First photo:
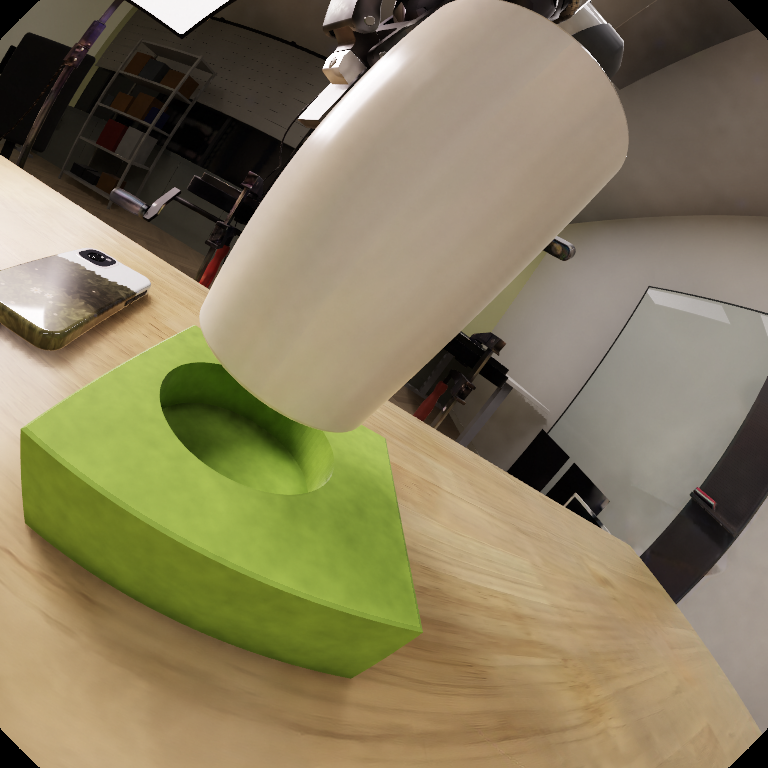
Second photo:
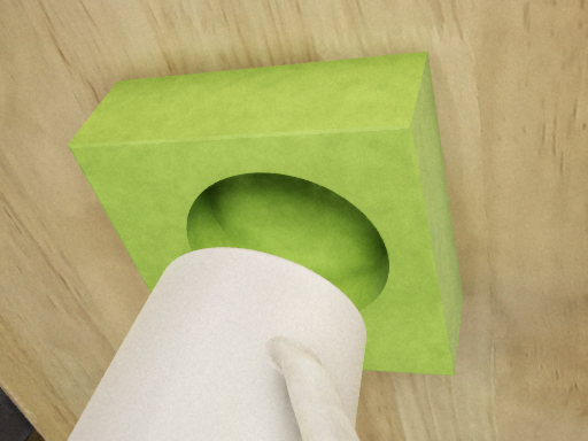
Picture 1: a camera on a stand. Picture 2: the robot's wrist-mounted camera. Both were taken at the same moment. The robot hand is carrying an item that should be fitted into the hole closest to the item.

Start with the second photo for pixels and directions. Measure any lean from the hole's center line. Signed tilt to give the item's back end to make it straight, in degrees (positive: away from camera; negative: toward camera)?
-6°

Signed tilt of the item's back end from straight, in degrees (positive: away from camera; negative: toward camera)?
+6°

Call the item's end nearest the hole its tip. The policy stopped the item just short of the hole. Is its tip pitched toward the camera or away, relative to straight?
Its tip is pitched toward the camera.
